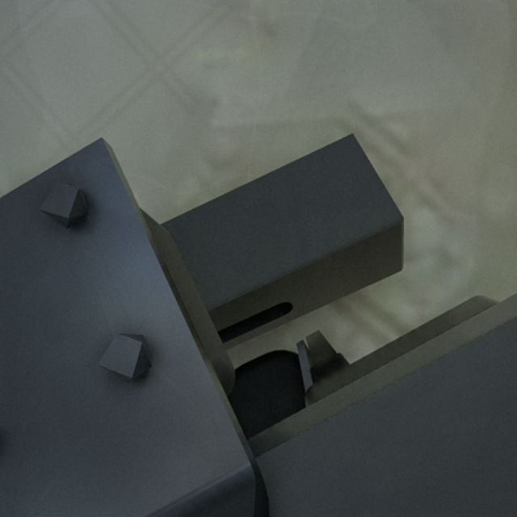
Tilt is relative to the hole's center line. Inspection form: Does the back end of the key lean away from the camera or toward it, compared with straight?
The back end leans 5° away from the camera.

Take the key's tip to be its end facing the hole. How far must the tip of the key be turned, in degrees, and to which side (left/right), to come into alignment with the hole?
2 degrees, right

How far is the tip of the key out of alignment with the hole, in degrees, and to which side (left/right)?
2 degrees, left

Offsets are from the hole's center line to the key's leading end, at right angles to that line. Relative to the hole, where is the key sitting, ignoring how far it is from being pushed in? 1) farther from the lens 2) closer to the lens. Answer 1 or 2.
1

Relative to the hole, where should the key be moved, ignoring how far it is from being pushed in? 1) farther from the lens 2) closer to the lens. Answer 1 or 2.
2

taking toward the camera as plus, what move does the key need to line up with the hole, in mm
+7.6 mm
